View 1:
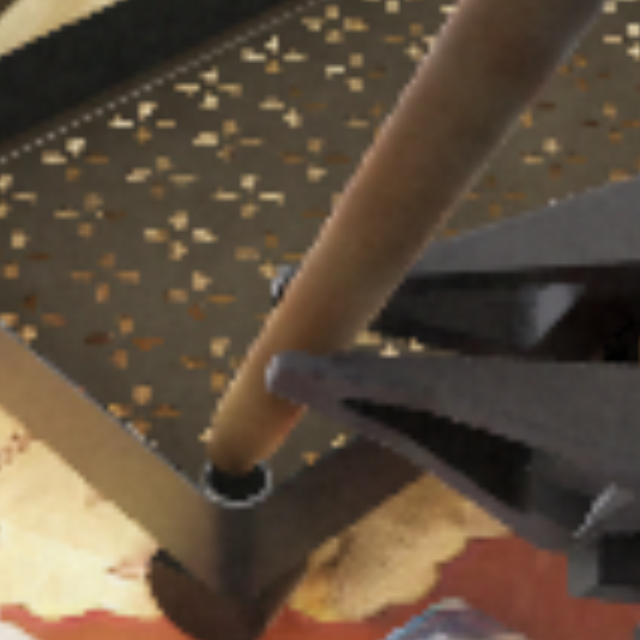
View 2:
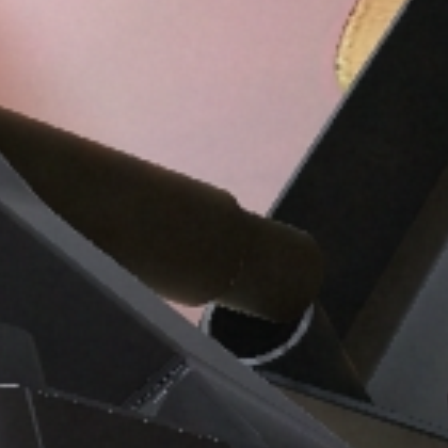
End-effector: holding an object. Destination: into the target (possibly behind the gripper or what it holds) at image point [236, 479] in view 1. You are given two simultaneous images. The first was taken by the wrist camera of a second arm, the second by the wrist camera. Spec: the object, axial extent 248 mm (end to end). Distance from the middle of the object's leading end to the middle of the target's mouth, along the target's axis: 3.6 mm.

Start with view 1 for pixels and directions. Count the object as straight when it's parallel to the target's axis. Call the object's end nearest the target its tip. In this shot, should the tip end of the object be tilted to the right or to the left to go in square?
It should be tilted to the right.

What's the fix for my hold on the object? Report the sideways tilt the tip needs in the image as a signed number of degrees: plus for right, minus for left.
10.7°

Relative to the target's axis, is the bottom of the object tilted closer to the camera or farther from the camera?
Farther

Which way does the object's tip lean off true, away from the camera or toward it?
Away

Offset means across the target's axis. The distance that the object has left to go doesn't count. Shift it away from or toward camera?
Toward
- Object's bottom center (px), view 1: (233, 448)
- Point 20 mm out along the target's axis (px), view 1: (237, 420)
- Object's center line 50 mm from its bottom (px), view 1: (277, 382)
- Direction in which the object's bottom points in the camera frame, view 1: [-0.21, 0.25, 0.95]
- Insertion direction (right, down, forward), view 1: [-0.02, 0.67, 0.74]
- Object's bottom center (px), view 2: (289, 276)
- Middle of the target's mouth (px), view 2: (256, 316)
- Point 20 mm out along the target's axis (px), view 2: (199, 227)
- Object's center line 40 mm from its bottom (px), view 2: (75, 203)
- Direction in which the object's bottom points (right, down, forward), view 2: [0.80, 0.32, 0.51]
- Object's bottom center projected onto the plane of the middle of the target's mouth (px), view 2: (298, 291)
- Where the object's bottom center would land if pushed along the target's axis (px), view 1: (233, 458)

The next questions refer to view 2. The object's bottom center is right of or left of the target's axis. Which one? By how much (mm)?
Right, 7 mm

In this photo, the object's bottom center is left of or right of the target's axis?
Right
